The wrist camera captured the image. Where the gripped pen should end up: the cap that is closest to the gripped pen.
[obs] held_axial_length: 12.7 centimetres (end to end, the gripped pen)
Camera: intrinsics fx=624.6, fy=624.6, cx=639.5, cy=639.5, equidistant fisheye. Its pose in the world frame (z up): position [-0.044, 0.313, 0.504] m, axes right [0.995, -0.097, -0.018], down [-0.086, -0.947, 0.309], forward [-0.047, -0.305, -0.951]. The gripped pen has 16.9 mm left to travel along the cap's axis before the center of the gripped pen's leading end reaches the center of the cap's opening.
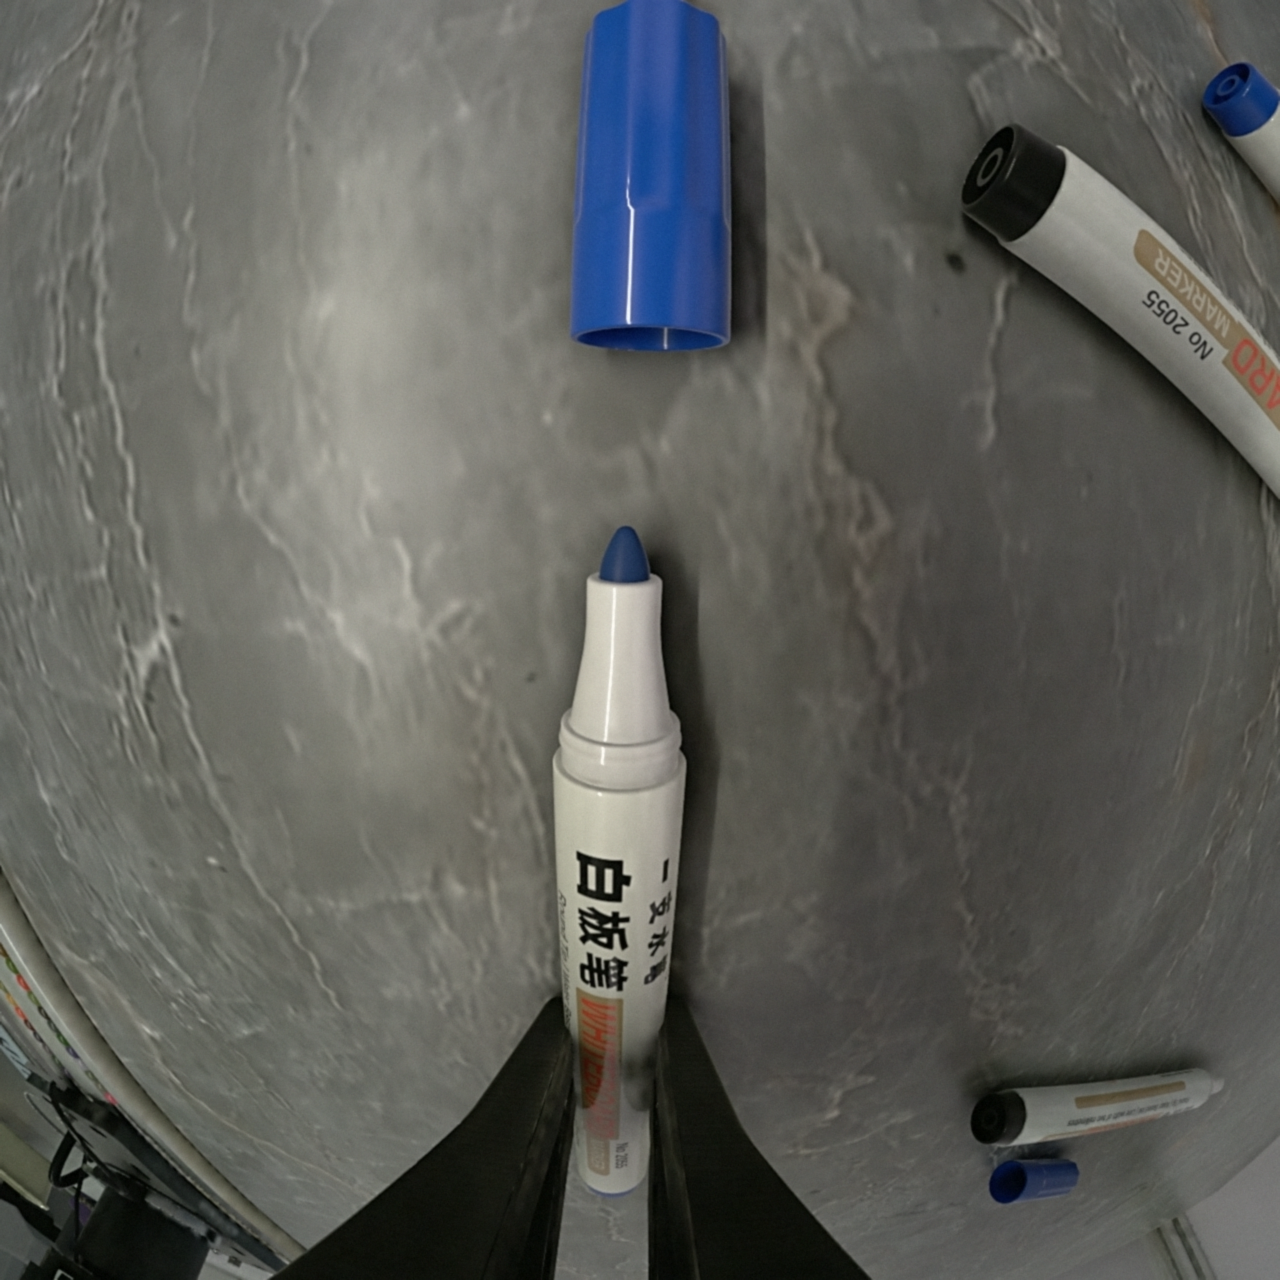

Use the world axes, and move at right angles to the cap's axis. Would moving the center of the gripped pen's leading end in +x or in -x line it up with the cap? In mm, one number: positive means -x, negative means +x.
-1.8
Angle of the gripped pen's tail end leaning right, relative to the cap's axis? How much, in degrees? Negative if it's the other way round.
-0.9
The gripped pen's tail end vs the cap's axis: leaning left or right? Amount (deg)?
left, 0.9 degrees
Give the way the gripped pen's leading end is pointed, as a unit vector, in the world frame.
[0.13, 0.99, 0.00]
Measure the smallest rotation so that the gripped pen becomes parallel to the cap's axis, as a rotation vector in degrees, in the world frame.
[0, 0, 1]
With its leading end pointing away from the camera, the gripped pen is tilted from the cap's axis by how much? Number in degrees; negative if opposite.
-0.2
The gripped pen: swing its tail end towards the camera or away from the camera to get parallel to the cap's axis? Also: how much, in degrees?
towards, 0.2 degrees
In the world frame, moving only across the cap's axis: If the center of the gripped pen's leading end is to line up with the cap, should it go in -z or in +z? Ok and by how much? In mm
-z, 0.2 mm
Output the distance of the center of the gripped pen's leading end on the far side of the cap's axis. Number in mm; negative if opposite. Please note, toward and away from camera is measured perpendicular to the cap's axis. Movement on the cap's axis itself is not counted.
-0.1
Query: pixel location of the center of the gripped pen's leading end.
(626, 525)
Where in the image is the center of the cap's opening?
(649, 340)
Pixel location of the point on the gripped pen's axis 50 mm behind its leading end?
(615, 938)
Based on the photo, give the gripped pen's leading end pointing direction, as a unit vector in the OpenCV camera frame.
[0.04, -0.95, -0.31]
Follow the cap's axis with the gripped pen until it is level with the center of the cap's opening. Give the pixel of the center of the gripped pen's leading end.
(629, 339)
